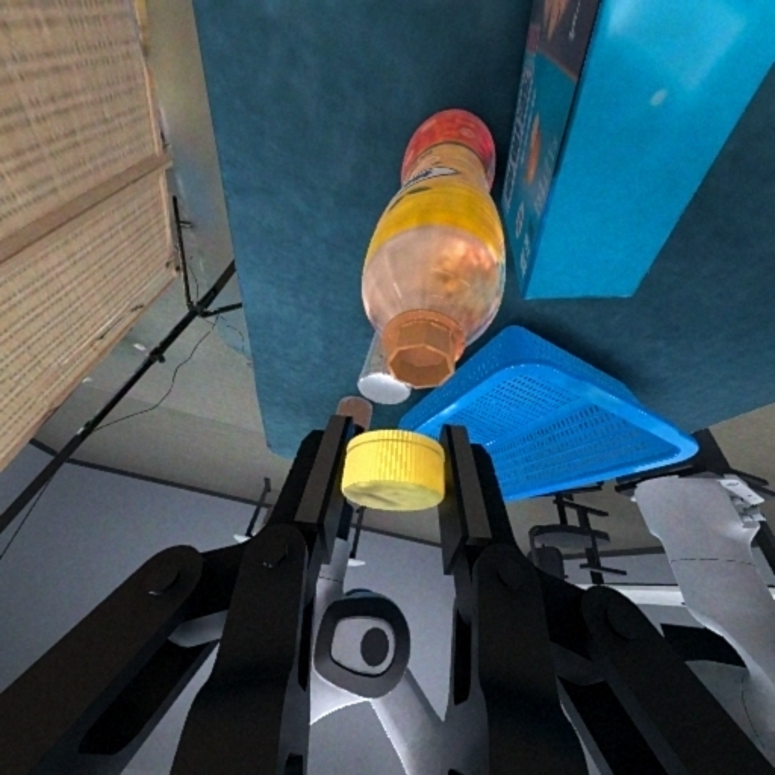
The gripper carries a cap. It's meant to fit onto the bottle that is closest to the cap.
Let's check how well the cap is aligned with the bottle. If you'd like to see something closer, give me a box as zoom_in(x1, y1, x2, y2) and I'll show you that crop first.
zoom_in(280, 290, 500, 510)
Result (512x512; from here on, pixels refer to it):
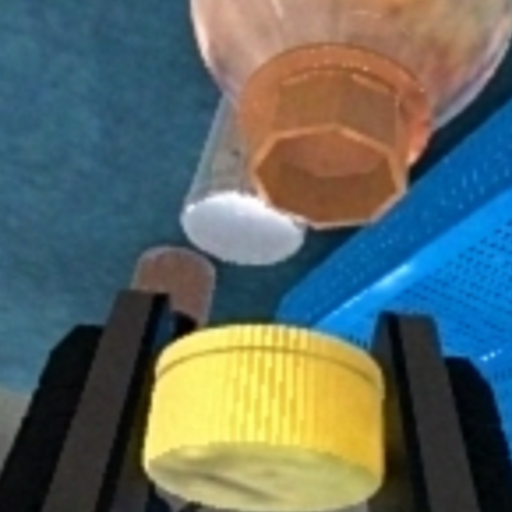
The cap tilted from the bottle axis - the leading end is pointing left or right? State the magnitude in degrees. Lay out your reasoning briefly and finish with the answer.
Leading end at (268, 377)
10 mm back along its center line: (264, 451)
If it were straight, that would be at (258, 450)
The difference has a component of 6.7 px right
At about 7.89 px/mm, that's 6.7 / 7.89 = 0.8 mm
Its rear end leans asin(0.8 / 10) = 5° that way, so its leading end points left
Answer: left, 5 deg
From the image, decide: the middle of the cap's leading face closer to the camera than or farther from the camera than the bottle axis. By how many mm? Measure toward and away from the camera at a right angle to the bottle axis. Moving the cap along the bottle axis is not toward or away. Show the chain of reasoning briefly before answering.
Leading end at (268, 377), bottle at (325, 181)
Gap along the axis ≈ 30.8 mm
Pushed straight on, it lands at (294, 202)
Its miss has a component of 24.5 px farther from the camera
Scale that way ≈ 4.02 px/mm
Offset = 24.5 / 4.02 = 6.1 mm
Answer: farther, 6.1 mm
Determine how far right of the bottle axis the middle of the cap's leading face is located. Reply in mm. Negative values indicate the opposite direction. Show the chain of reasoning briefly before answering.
Leading end at (268, 377), bottle at (325, 181)
Gap along the axis ≈ 30.8 mm
Pushed straight on, it lands at (294, 202)
Its miss has a component of 27.7 px left
Scale that way ≈ 6.32 px/mm
Offset = 27.7 / 6.32 = 4.4 mm
Answer: -4.4
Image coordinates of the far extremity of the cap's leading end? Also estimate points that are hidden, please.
(265, 418)
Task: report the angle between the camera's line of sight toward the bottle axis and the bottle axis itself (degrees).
49 deg
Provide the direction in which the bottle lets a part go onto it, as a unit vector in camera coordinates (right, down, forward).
[0.15, -0.80, 0.59]
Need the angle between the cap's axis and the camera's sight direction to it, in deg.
66 deg
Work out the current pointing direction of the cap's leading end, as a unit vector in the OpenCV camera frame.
[0.07, -0.80, 0.59]
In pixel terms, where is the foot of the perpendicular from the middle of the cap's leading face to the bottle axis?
(304, 363)
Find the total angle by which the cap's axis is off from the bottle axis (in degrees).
5 deg
